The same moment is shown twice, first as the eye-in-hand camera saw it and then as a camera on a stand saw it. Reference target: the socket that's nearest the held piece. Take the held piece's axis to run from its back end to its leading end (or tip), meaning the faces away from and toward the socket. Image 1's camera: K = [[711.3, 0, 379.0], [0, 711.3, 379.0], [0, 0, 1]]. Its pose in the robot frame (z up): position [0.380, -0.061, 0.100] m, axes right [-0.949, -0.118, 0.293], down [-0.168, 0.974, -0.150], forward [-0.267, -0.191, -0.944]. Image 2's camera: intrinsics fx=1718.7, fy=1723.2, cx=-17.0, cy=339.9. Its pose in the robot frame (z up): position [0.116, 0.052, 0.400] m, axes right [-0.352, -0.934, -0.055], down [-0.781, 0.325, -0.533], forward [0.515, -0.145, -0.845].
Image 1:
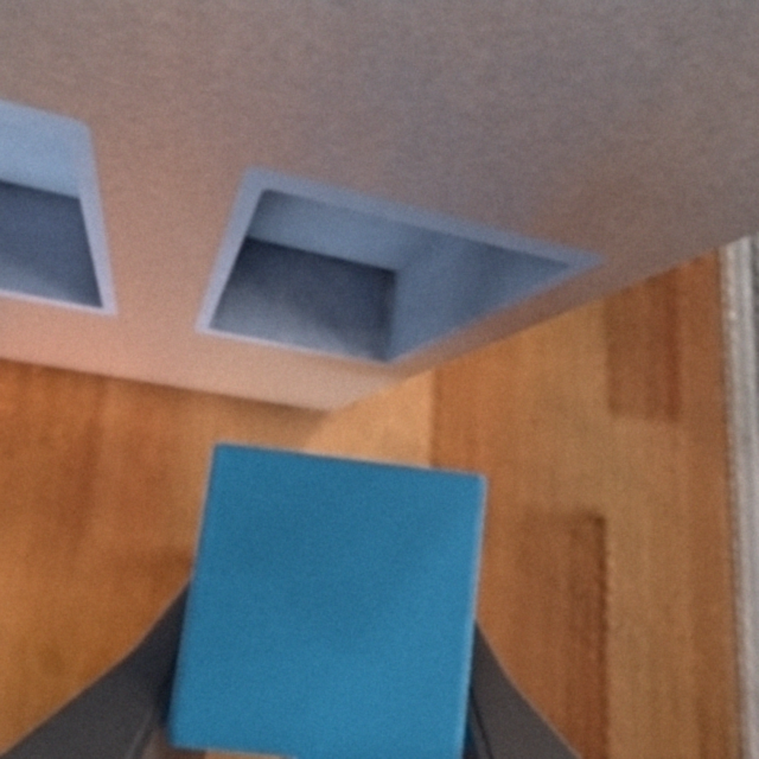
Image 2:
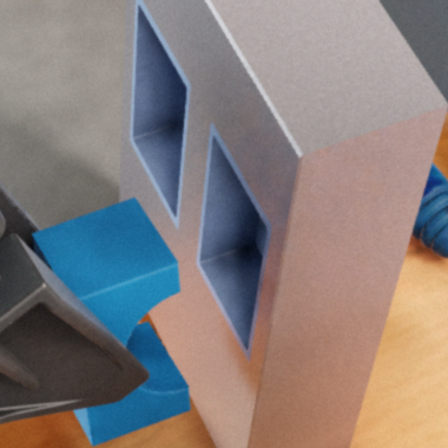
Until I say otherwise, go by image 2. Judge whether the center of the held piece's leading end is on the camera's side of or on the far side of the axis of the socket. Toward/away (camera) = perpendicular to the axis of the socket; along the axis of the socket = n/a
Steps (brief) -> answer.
Image 2: leading end at [163, 305], socket at [231, 247]
Image 1: leading end at [344, 470], socket at [345, 304]
Let g be the gap along the axis, d the offset away from image 2's camera, and s the offset downward in image 2
s ≈ 9.3 mm
In image 2 it looks 22.9 mm out along the axis: 0.96 g + 0.29 d = 22.9
In image 1 it looks 3.1 mm across the axis (right is positive): -0.69 d + 0.73 s = 3.1
Solving: g = 22.2 mm, d = 5.3 mm
Answer: far side
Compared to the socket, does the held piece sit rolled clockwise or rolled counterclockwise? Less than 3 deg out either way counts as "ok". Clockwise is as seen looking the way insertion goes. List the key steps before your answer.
Across its leading end, its midline runs from [142, 272] to [185, 340]
Matched to the socket, that would run from [141, 264] to [186, 348]
So it's rolled about 14° counterclockwise
Answer: counterclockwise
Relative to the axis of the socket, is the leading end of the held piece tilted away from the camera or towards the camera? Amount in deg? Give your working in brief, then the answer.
If it were straight, the held piece would be seen about 76° from end-on
It's seen about 76° from end-on
Its back end leans 76 - 76 = 0°
Answer: 0 deg
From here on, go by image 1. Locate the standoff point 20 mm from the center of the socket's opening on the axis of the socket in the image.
[327, 446]
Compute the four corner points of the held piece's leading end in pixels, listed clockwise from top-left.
[212, 441], [488, 475], [419, 487], [260, 467]
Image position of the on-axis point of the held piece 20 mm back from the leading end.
[327, 609]
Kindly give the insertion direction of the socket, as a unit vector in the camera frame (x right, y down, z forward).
[0.12, -0.97, 0.19]
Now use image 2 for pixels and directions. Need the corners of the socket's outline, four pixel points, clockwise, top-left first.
[213, 134], [267, 229], [247, 351], [199, 262]
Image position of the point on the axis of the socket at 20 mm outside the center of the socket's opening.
[165, 270]
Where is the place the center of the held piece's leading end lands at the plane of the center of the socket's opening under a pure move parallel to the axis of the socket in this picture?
[236, 280]
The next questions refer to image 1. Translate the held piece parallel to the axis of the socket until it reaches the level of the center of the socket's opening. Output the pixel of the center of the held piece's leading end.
[363, 326]
